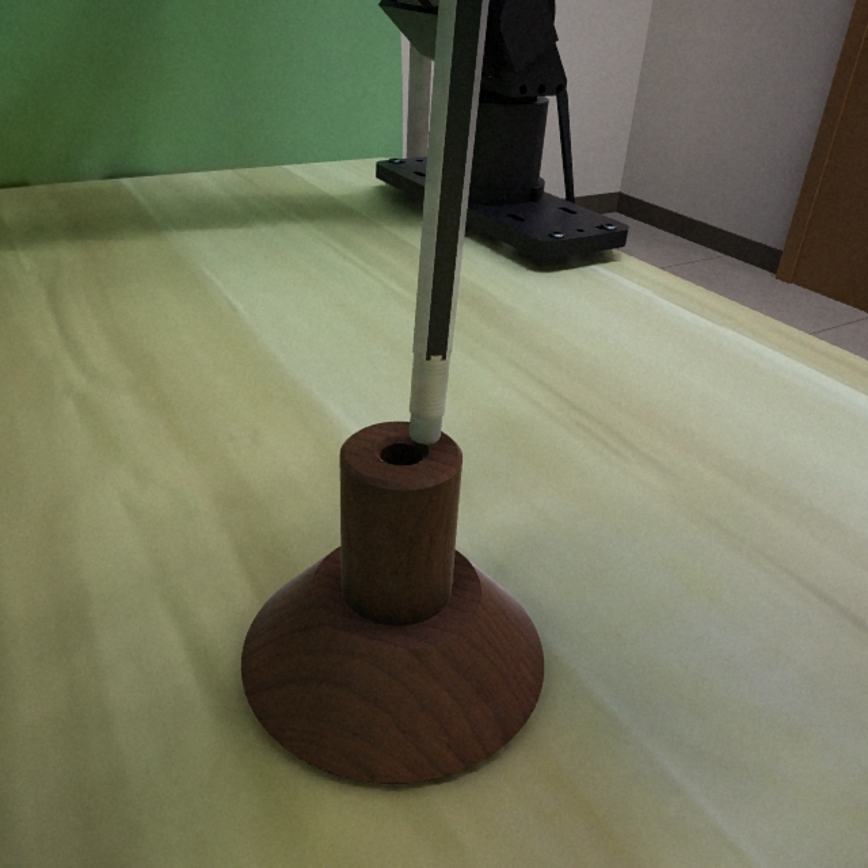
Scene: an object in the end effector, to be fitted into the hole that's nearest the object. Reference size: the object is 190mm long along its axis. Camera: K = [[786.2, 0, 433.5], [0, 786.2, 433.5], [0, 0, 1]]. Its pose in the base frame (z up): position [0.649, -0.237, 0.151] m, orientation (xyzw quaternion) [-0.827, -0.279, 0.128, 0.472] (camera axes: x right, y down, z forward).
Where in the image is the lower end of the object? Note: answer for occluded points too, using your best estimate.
(424,437)

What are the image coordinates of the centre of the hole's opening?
(401,450)

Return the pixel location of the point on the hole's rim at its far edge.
(402,437)

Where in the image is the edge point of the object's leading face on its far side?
(424,429)

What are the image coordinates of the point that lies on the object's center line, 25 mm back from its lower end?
(434,328)

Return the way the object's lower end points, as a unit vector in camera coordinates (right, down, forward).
[-0.08, 0.85, 0.53]

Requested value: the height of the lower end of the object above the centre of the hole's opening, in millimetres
3 mm

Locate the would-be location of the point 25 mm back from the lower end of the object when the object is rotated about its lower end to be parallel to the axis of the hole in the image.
(430,328)

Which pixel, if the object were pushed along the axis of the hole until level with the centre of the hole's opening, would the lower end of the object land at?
(424,448)

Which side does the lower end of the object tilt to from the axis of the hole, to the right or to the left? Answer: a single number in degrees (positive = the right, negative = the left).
-2

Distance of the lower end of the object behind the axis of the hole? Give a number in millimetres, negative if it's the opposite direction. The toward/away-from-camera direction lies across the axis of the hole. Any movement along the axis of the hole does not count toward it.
+1

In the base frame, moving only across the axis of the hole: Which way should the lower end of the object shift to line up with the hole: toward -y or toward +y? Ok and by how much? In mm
-y, 4 mm

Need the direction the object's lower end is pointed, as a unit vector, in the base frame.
[-0.03, -0.01, -1.00]

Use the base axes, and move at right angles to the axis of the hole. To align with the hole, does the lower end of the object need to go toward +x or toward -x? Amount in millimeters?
-x, 3 mm

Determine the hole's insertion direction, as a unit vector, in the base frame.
[0.00, 0.00, -1.00]

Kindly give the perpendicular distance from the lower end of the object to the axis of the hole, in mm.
5 mm

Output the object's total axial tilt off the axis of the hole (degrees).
2°
